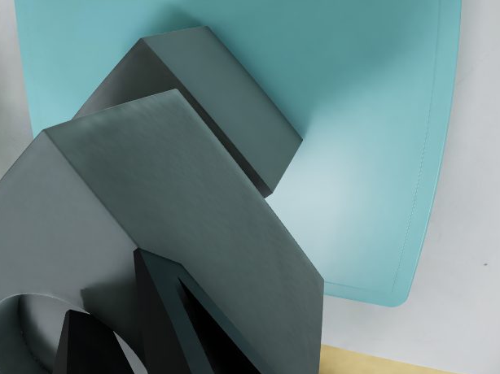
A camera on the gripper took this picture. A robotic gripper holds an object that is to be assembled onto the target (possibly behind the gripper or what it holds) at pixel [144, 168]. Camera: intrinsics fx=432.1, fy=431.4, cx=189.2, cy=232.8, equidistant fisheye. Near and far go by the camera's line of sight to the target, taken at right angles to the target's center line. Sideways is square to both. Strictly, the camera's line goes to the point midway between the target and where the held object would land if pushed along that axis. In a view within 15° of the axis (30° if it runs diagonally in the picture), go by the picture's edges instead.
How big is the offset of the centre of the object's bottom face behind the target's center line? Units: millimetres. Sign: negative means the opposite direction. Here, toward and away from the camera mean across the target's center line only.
-10.3
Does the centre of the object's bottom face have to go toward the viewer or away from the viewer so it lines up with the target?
away
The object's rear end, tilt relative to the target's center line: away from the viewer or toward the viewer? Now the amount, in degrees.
toward, 9°
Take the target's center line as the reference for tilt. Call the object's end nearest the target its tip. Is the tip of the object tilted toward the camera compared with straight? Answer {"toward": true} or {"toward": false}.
{"toward": false}
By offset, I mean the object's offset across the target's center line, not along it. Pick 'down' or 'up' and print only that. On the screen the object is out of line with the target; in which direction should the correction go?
up
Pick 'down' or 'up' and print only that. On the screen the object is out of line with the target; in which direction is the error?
down
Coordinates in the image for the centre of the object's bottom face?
(167, 248)
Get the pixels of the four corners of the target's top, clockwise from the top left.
(140, 36), (274, 193), (149, 274), (45, 152)
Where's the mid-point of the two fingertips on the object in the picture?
(127, 295)
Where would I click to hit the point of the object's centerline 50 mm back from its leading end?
(113, 316)
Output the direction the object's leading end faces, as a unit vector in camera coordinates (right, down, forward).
[0.29, -0.39, 0.87]
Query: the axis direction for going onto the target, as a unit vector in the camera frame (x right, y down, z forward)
[0.40, -0.48, 0.78]
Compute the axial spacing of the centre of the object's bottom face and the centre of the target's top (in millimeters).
39.0 mm
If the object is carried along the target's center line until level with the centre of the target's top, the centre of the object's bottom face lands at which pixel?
(203, 206)
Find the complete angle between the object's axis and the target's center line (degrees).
9°
